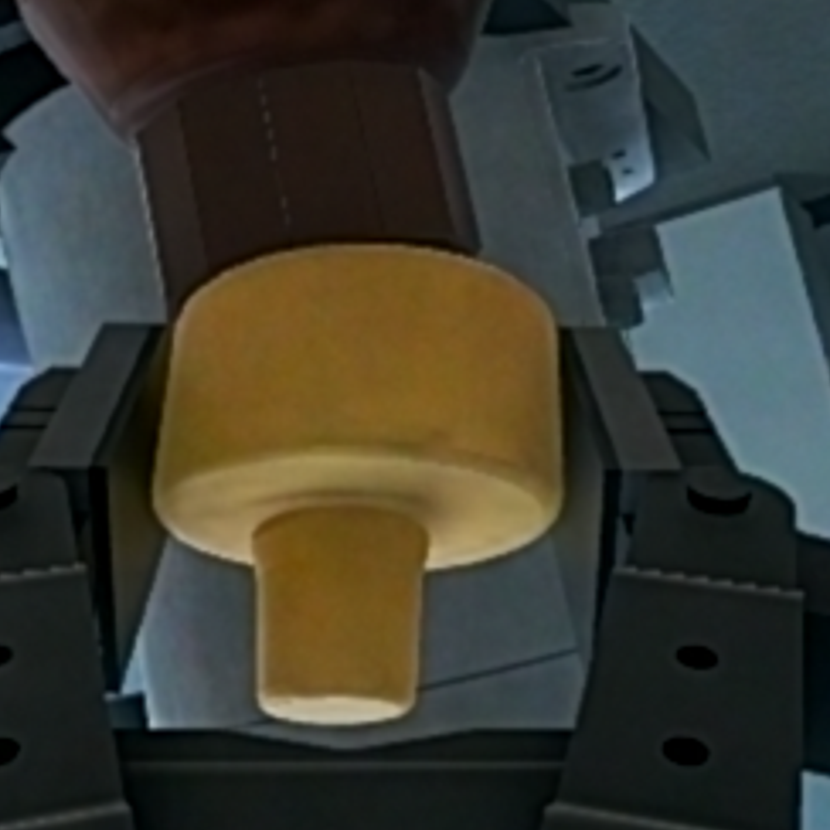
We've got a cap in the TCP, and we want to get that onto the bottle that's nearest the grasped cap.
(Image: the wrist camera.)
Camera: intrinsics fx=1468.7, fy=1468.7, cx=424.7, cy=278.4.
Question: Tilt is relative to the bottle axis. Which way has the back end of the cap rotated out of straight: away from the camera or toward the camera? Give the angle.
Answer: Toward the camera, 14°

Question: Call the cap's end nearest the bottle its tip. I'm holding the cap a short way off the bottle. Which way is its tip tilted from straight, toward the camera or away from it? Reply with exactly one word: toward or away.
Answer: away
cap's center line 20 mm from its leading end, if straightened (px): (406, 514)

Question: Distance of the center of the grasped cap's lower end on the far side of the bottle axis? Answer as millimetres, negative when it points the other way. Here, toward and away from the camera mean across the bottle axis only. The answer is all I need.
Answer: -2
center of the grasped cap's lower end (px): (366, 327)
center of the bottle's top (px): (323, 284)
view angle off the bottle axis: 77°
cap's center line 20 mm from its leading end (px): (365, 509)

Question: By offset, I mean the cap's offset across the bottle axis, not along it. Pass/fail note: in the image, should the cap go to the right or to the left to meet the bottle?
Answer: To the left

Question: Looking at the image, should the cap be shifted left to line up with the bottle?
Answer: Yes

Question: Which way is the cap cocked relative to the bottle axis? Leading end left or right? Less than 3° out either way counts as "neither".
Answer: right

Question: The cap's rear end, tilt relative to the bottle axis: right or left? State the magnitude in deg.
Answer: 11° left
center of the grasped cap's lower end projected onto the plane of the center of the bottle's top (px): (355, 272)
